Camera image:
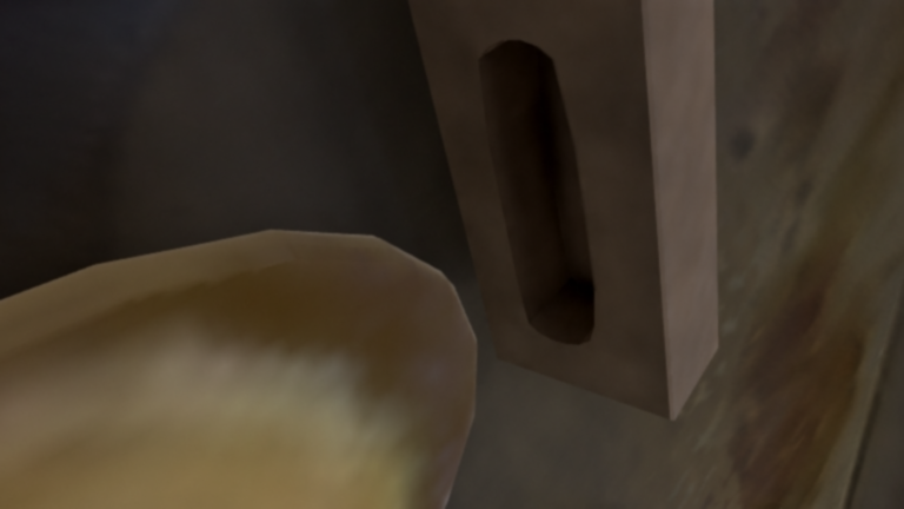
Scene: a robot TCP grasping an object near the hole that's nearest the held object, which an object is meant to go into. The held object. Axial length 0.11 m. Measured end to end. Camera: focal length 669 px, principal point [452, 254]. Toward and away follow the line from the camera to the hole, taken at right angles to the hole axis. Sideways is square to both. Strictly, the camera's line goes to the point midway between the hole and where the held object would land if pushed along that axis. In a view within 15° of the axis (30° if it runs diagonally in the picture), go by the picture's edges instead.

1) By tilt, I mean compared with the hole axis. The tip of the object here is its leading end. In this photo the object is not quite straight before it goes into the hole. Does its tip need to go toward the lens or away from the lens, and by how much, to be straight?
Away from the lens, 11°
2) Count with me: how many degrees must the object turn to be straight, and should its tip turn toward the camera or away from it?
11 degrees, away from the camera.
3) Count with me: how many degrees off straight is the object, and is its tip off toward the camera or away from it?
11 degrees, toward the camera.
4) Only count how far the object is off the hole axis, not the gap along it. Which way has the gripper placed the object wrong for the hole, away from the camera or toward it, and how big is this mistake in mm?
Toward the camera, 1.7 mm.
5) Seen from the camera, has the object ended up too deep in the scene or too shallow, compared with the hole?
Too shallow
